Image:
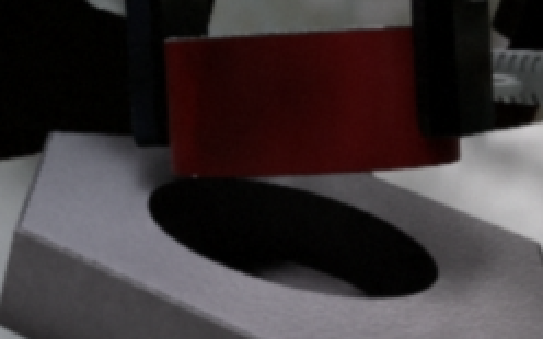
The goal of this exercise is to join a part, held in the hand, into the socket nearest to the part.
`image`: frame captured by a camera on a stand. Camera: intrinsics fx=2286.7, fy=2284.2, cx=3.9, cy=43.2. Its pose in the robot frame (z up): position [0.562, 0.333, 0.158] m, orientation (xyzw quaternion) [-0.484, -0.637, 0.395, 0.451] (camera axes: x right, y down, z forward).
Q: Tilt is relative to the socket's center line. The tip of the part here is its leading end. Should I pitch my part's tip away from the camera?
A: Yes.
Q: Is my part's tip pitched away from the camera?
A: No.
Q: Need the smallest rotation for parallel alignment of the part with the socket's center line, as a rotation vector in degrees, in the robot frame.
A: [-16, 15, 0]
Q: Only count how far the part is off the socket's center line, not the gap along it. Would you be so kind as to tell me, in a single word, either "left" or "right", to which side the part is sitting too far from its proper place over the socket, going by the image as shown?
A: right
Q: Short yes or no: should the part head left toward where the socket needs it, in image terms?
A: Yes
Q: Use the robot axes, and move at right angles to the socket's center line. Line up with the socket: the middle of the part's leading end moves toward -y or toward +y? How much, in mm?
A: 1.0 mm -y
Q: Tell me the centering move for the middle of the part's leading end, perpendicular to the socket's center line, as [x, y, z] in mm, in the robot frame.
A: [0.3, -1.0, 0.0]
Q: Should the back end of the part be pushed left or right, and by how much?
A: Right, 17°
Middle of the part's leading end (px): [315, 167]
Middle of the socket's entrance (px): [292, 234]
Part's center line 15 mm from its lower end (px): [310, 84]
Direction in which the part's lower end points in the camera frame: [0.06, 1.00, -0.01]
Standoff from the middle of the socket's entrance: 13.4 mm
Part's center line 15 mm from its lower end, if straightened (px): [334, 90]
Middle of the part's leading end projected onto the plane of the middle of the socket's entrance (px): [298, 235]
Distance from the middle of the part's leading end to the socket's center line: 1.1 mm
